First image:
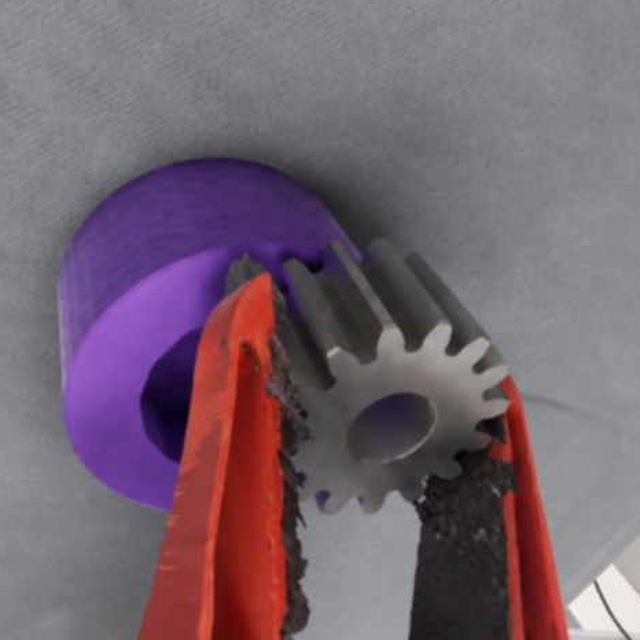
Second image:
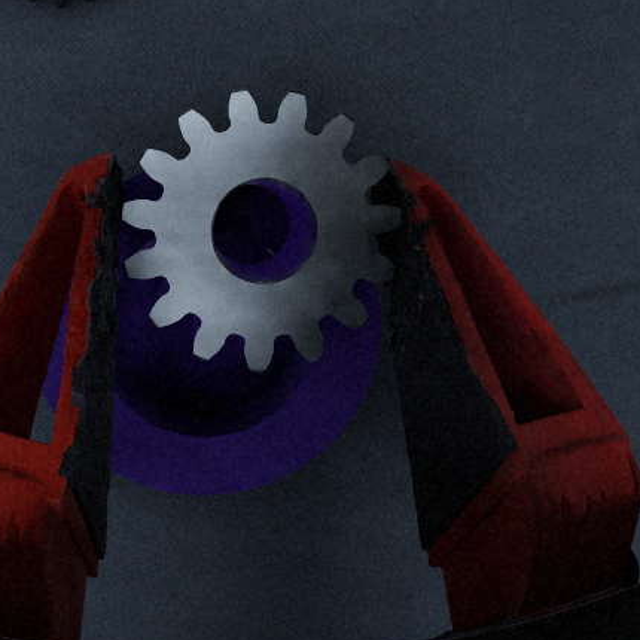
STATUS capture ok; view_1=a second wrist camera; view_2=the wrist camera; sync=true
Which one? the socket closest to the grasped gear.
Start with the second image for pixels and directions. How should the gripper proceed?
Move the grasped gear 8 mm left and 23 mm down in the image. Then push it straight in.
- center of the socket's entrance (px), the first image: [246, 397]
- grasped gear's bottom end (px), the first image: [340, 335]
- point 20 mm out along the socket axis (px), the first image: [272, 468]
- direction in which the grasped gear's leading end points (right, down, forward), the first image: [-0.27, -0.59, 0.76]
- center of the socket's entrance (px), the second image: [206, 338]
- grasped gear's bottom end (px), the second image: [249, 224]
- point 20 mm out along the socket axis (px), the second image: [210, 363]
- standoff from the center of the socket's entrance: 6 mm
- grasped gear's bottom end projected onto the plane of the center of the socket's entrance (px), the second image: [246, 223]
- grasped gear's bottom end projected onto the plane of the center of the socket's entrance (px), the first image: [330, 316]
